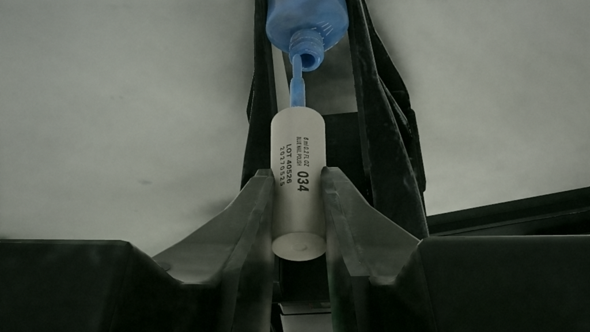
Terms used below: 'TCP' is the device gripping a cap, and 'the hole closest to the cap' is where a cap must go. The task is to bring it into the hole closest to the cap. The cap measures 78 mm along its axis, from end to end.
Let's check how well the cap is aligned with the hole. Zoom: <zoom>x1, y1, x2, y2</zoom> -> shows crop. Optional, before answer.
<zoom>240, 10, 340, 110</zoom>
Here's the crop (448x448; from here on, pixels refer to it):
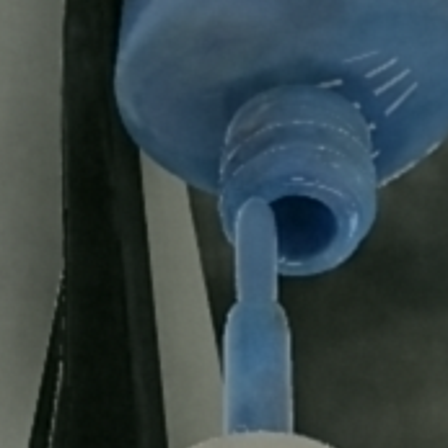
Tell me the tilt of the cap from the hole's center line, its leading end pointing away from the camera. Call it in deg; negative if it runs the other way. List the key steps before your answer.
If it were straight, the cap would be seen about 40° from end-on
It's seen about 38° from end-on
Its back end leans 40 - 38 = 2° nearer to the camera, so its leading end points further from the camera
Final answer: 2
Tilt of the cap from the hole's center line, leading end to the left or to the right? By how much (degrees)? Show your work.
Leading end at (255, 203)
20 mm back along its center line: (257, 376)
If it were straight, that would be at (252, 383)
The difference has a component of 5.2 px to the right
At about 13.65 px/mm, that's 5.2 / 13.65 = 0.4 mm
Its back end leans asin(0.4 / 20) = 1° that way, so its leading end points to the left
Final answer: Left, 1 deg
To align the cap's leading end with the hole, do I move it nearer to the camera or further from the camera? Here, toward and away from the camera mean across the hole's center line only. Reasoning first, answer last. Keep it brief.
Leading end at (255, 203), hole at (296, 227)
Gap along the axis ≈ 1.1 mm
Pushed straight in, it lands at (255, 194)
Its miss has a component of 32.0 px nearer to the camera
Scale that way ≈ 9.73 px/mm
Offset = 32.0 / 9.73 = 3.3 mm
Final answer: Further
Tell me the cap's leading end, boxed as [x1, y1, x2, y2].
[238, 189, 273, 217]
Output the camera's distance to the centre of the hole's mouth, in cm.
18.8 cm
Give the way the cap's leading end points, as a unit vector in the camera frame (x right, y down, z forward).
[0.00, -0.77, 0.63]
